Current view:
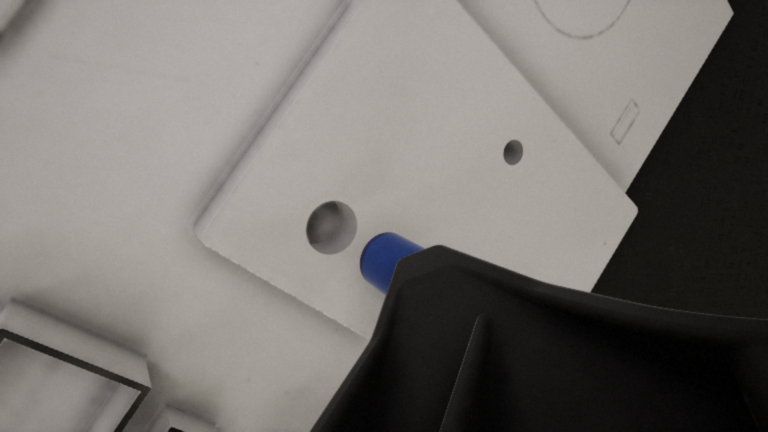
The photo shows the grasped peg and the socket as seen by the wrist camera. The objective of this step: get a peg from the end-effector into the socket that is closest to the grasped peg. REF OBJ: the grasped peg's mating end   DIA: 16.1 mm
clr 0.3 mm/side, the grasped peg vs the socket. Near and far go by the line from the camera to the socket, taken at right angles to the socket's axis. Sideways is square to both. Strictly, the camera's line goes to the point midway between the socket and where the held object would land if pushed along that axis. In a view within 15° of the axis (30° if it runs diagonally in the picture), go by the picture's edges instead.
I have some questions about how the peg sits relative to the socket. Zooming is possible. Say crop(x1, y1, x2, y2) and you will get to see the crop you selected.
crop(240, 130, 420, 310)
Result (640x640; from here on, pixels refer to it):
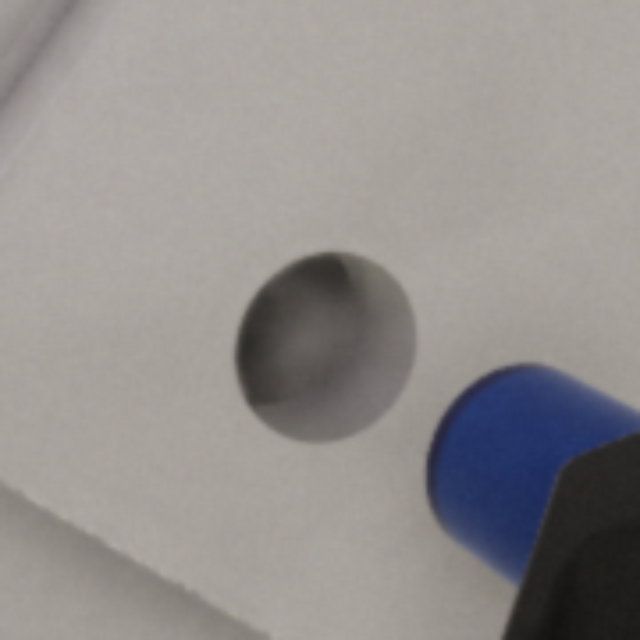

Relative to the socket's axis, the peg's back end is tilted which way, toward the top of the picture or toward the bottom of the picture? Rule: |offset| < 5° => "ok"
ok

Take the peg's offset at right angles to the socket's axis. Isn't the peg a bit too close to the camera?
No

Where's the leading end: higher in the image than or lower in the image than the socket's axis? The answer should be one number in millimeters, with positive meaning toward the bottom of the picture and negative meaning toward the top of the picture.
0.5
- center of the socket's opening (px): (329, 348)
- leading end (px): (514, 460)
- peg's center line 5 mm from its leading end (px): (544, 478)
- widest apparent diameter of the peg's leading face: 203 px
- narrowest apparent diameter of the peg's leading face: 169 px
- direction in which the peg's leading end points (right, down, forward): [-0.47, -0.22, 0.86]

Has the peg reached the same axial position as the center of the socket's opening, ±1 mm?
no
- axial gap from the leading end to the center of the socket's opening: 21.8 mm
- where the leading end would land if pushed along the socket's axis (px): (398, 394)
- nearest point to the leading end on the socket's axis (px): (439, 410)
